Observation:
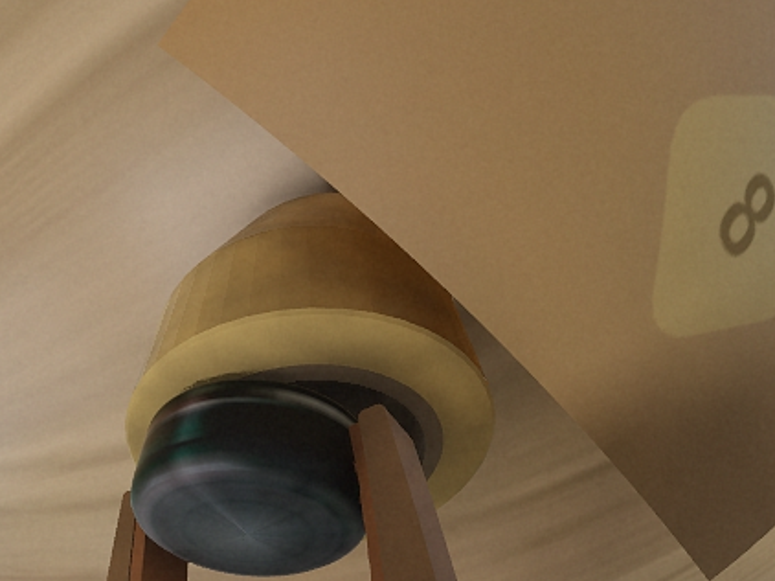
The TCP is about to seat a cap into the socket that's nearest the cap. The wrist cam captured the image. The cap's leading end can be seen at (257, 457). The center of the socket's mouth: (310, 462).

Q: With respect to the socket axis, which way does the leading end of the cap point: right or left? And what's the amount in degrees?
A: 1 degree right
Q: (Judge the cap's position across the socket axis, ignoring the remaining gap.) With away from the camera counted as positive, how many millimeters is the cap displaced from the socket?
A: -3.3 mm
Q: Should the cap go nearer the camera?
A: No
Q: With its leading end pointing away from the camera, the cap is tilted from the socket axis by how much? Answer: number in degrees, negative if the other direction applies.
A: 0
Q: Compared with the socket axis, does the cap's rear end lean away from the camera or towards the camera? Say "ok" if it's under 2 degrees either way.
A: ok
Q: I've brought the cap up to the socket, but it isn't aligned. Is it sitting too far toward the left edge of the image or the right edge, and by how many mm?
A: The left edge, 10.0 mm
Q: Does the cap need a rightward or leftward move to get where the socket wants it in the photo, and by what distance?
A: Rightward, 10.0 mm
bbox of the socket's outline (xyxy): [196, 380, 425, 520]
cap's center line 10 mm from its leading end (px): (252, 502)
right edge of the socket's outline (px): (423, 460)
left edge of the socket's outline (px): (196, 458)
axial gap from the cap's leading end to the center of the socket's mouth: 1.7 mm
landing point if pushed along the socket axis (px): (257, 450)
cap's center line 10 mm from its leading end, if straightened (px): (253, 502)
